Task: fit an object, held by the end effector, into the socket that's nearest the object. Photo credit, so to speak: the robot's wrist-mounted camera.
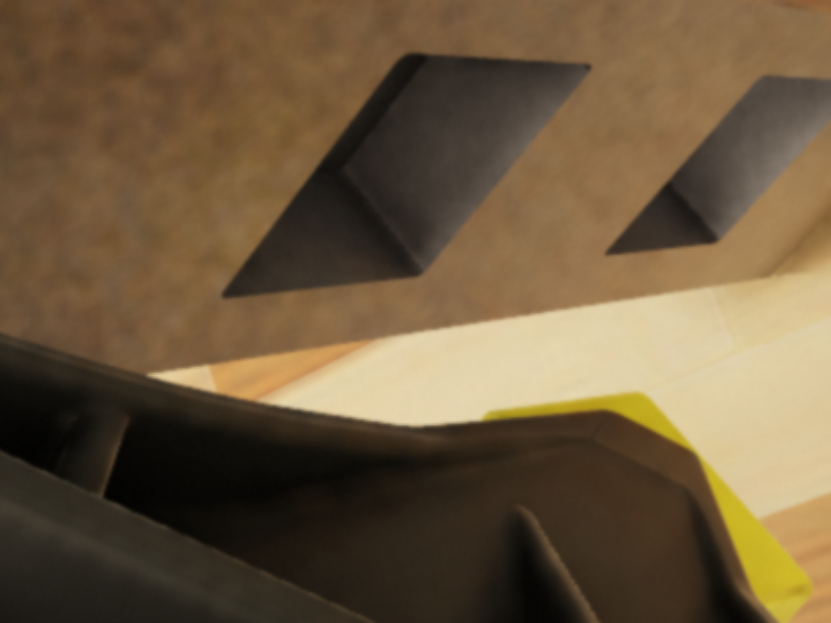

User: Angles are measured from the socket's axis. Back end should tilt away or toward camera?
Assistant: away
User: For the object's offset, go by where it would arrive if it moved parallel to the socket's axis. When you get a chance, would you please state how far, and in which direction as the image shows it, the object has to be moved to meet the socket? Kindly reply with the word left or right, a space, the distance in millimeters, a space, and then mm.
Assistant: right 14 mm
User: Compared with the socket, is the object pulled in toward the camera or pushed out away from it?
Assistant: Pushed out
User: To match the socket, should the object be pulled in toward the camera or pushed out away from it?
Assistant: Pulled in
